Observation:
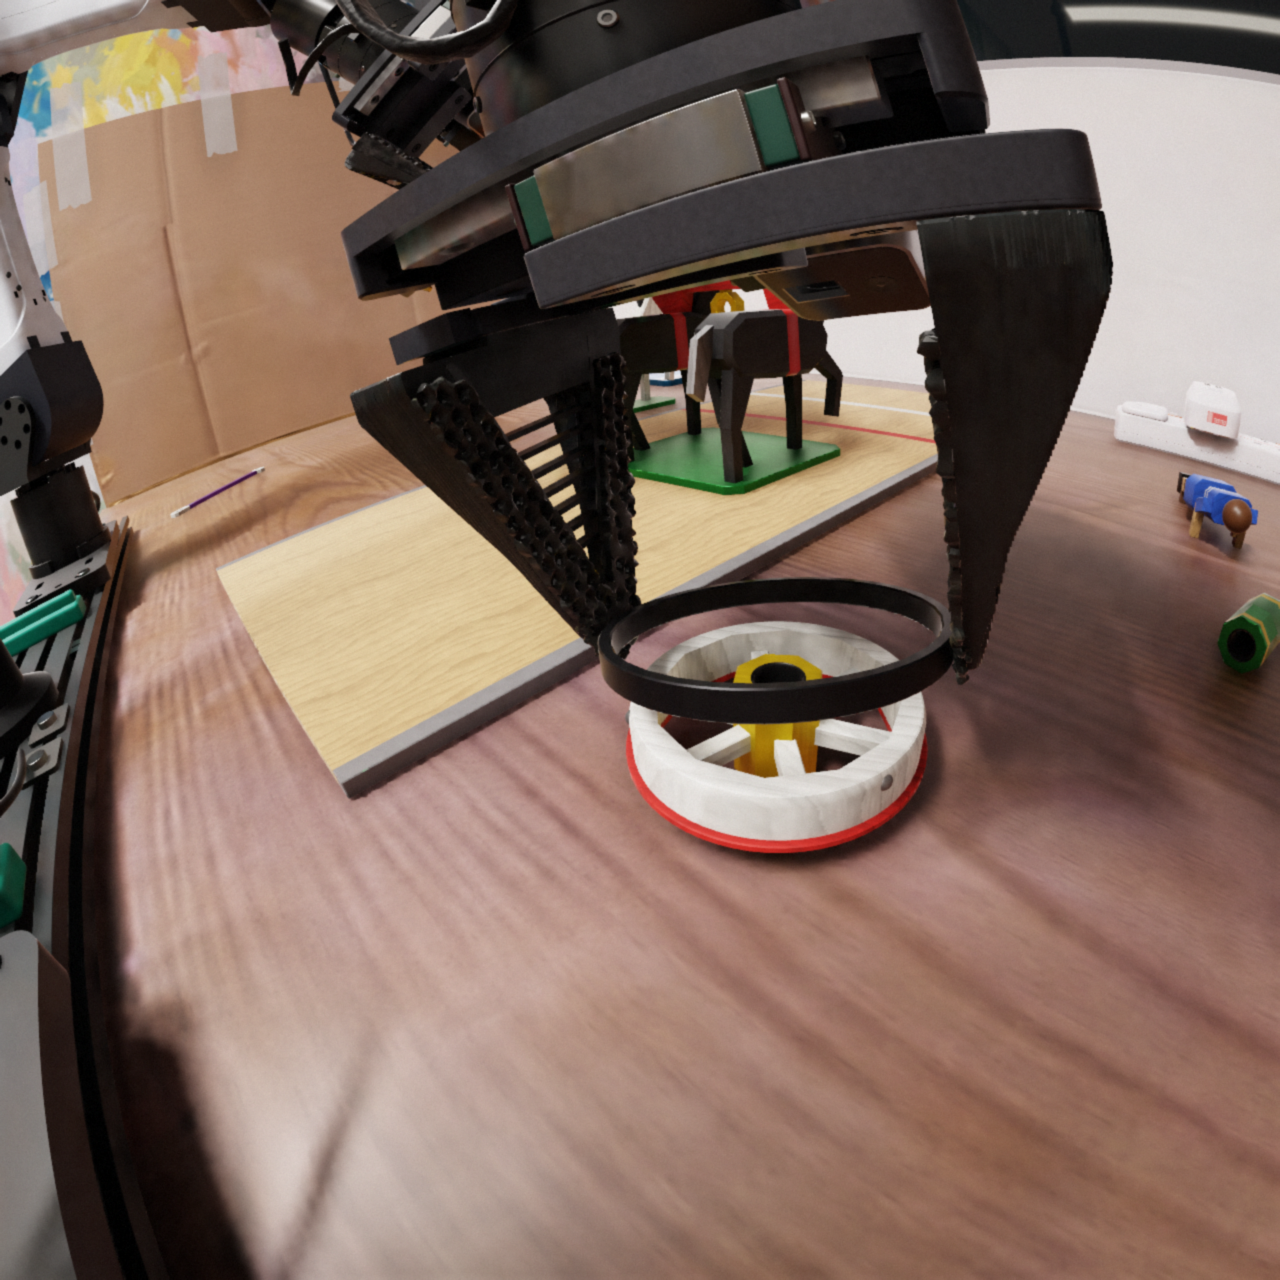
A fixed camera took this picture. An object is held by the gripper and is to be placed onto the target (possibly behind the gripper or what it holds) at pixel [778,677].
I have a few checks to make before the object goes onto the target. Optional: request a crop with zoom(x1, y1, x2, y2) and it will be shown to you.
zoom(510, 310, 1020, 820)
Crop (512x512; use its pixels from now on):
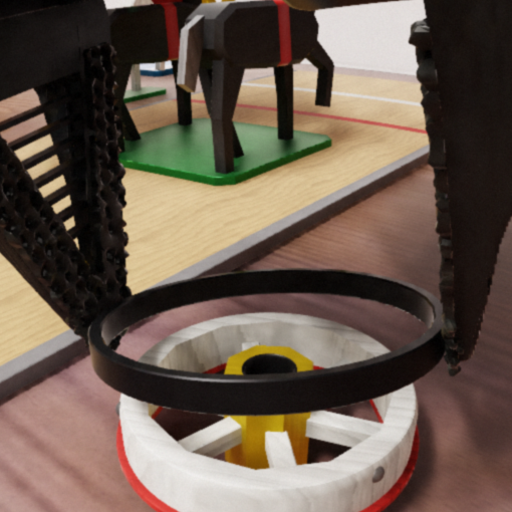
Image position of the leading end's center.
x=268, y=337
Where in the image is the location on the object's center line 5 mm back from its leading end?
x=266, y=314
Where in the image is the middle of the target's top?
x=269, y=369
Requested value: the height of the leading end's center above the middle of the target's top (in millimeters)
9 mm
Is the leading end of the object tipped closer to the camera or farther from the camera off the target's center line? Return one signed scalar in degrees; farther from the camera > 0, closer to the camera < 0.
-12
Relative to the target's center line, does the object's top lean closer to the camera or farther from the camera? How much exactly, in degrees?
farther, 12°
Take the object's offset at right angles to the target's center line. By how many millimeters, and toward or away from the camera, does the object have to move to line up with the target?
2 mm away from the camera.
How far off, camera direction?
2 mm too close to the camera.
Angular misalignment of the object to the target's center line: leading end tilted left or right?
right
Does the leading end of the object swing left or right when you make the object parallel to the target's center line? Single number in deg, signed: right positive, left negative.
-3
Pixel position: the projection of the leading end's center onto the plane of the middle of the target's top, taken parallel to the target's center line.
x=267, y=375
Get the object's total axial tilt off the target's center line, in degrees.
12°
